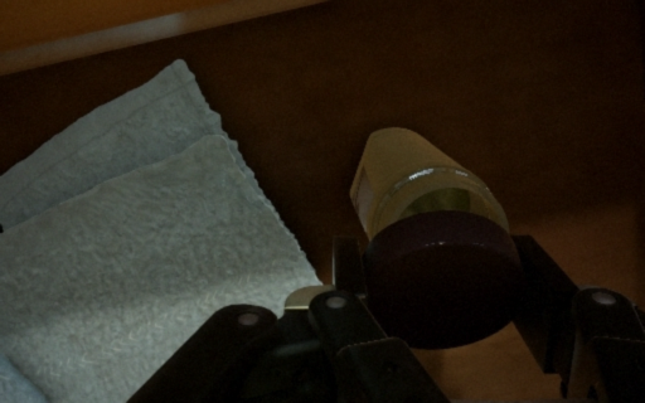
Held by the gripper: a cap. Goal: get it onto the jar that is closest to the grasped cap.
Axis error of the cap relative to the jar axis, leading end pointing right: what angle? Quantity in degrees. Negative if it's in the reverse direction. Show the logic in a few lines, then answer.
Leading end at (435, 268)
10 mm back along its center line: (441, 296)
If it were straight, that would be at (445, 283)
The difference has a component of 2.3 px left
At about 3.74 px/mm, that's 2.3 / 3.74 = 0.6 mm
Its tail end leans asin(0.6 / 10) = 3° that way, so its leading end points right
Final answer: 3
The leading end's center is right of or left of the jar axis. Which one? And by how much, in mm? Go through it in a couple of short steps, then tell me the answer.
Leading end at (435, 268), jar at (447, 242)
Gap along the axis ≈ 12.9 mm
Pushed straight on, it lands at (424, 251)
Its miss has a component of 22.1 px left
Scale that way ≈ 3.29 px/mm
Offset = 22.1 / 3.29 = 6.7 mm
Final answer: left, 6.7 mm
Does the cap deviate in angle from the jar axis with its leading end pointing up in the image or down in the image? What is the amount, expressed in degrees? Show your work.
Leading end at (435, 268)
10 mm back along its center line: (441, 296)
If it were straight, that would be at (445, 283)
The difference has a component of 14.7 px down in the image
At about 3.49 px/mm, that's 14.7 / 3.49 = 4.2 mm
Its tail end leans asin(4.2 / 10) = 25° that way, so its leading end points up in the image
Final answer: up, 25 degrees
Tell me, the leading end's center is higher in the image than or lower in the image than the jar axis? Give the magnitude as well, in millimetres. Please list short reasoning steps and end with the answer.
Leading end at (435, 268), jar at (447, 242)
Gap along the axis ≈ 12.9 mm
Pushed straight on, it lands at (424, 251)
Its miss has a component of 7.8 px down in the image
Scale that way ≈ 3.13 px/mm
Offset = 7.8 / 3.13 = 2.5 mm
Final answer: lower, 2.5 mm
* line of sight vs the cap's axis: 49 degrees
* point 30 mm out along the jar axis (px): (480, 285)
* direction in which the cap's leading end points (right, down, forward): [0.00, -0.66, 0.75]
